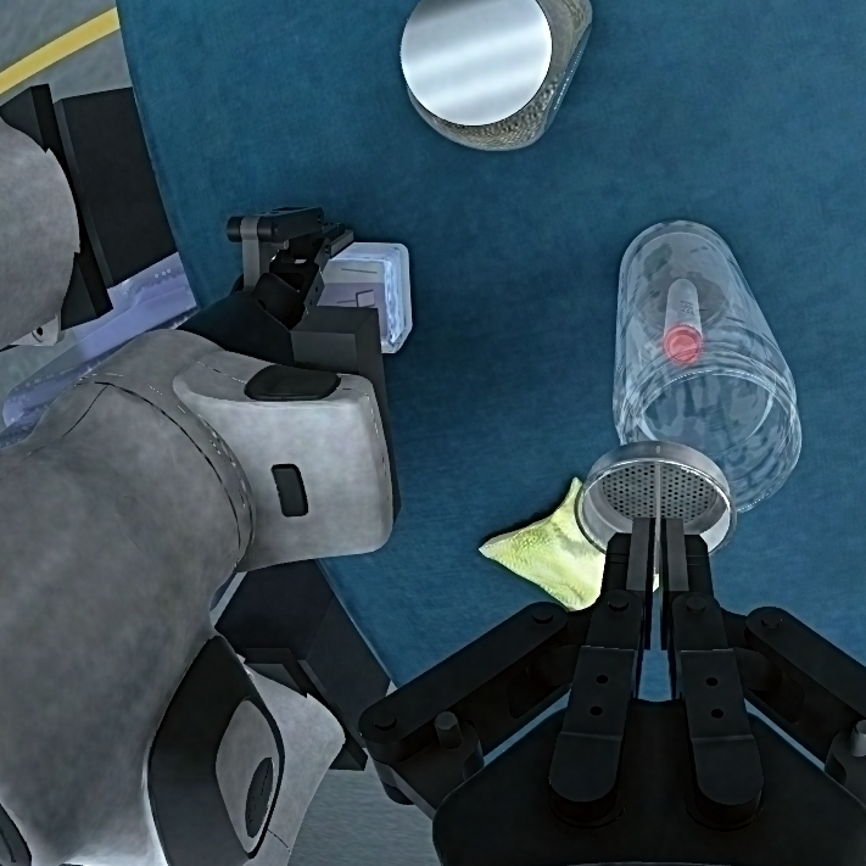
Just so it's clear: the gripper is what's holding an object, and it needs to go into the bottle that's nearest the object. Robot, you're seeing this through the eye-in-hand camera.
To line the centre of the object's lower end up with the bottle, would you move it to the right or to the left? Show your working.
Leading end at (657, 488), bottle at (713, 448)
Gap along the axis ≈ 6.2 mm
Pushed straight in, it lands at (657, 478)
Its miss has a component of 59.9 px to the left
Scale that way ≈ 3.03 px/mm
Offset = 59.9 / 3.03 = 19.8 mm
Answer: Right

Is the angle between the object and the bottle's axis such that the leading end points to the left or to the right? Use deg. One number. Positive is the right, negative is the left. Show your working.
Leading end at (657, 488)
10 mm back along its center line: (655, 511)
If it were straight, that would be at (659, 507)
The difference has a component of 4.1 px to the left
At about 3.18 px/mm, that's 4.1 / 3.18 = 1.3 mm
Its back end leans asin(1.3 / 10) = 7° that way, so its leading end points to the right
Answer: +7

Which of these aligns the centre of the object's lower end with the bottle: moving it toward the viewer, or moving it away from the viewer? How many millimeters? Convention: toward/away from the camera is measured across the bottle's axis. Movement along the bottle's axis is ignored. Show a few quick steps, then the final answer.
Leading end at (657, 488), bottle at (713, 448)
Gap along the axis ≈ 6.2 mm
Pushed straight in, it lands at (657, 478)
Its miss has a component of 21.7 px away from the viewer
Scale that way ≈ 2.52 px/mm
Offset = 21.7 / 2.52 = 8.6 mm
Answer: Toward, 8.6 mm

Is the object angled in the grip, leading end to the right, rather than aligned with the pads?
Yes

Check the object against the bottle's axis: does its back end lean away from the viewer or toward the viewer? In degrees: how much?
Away, 9°

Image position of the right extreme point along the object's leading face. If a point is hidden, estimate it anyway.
(725, 486)

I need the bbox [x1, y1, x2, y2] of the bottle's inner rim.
[631, 376, 793, 514]

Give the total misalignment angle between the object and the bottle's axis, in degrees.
11°
